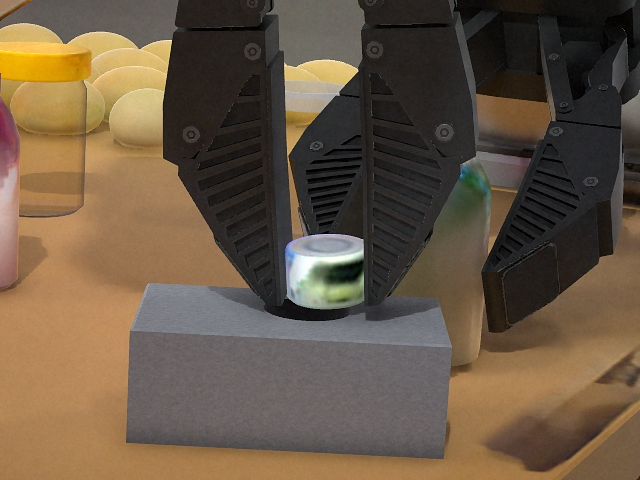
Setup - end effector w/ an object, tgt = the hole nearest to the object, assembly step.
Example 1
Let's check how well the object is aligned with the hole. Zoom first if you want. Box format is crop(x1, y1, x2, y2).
crop(230, 160, 430, 360)
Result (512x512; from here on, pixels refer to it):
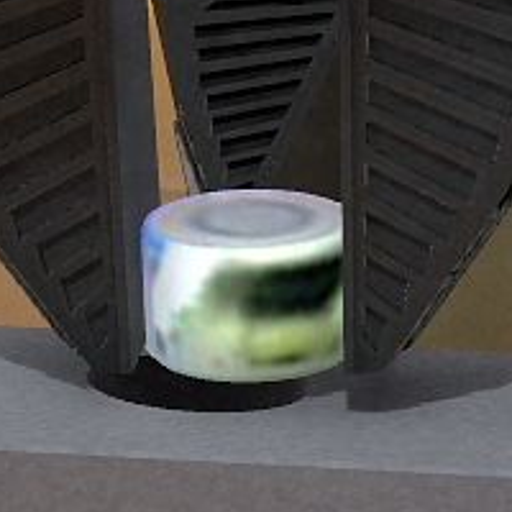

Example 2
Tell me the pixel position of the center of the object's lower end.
(252, 350)

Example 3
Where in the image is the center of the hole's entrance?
(197, 382)

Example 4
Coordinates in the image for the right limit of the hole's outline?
(309, 389)

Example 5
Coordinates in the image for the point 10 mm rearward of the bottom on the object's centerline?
(250, 261)

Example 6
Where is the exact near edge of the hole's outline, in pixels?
(195, 412)

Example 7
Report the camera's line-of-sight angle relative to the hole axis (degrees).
75

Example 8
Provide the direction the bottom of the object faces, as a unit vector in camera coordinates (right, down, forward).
[0.02, 0.96, 0.29]

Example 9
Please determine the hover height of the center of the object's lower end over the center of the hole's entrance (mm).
2.9

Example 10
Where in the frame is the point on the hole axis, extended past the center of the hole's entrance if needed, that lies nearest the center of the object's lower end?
(199, 356)

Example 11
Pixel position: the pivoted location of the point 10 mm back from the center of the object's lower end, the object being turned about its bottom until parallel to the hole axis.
(257, 260)

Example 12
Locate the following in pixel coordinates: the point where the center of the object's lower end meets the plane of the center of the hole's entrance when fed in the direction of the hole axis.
(250, 377)

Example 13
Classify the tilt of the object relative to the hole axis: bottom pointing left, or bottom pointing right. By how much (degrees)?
5° right

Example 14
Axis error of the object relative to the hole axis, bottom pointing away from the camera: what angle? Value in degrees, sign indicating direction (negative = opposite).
4

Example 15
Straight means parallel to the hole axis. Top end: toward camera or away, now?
toward

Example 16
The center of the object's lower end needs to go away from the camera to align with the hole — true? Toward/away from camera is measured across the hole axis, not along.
no
